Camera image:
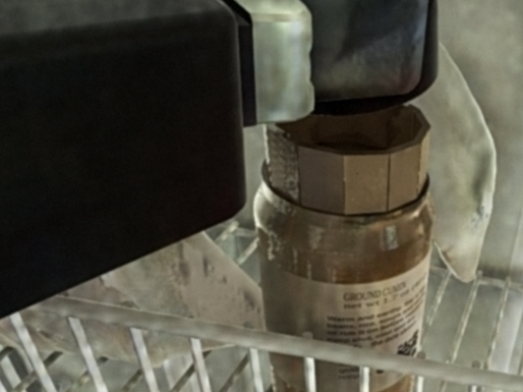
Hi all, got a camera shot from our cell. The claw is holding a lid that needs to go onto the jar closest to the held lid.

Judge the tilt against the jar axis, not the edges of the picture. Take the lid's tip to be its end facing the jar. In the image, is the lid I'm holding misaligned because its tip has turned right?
Yes
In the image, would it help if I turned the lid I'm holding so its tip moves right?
No
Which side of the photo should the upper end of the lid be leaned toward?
The right.
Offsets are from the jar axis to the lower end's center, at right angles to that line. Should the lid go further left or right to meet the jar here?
right
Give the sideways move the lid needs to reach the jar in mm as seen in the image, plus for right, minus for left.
+2 mm
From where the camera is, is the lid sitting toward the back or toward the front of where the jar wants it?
front
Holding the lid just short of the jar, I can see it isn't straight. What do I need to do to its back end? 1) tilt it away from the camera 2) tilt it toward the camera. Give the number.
1
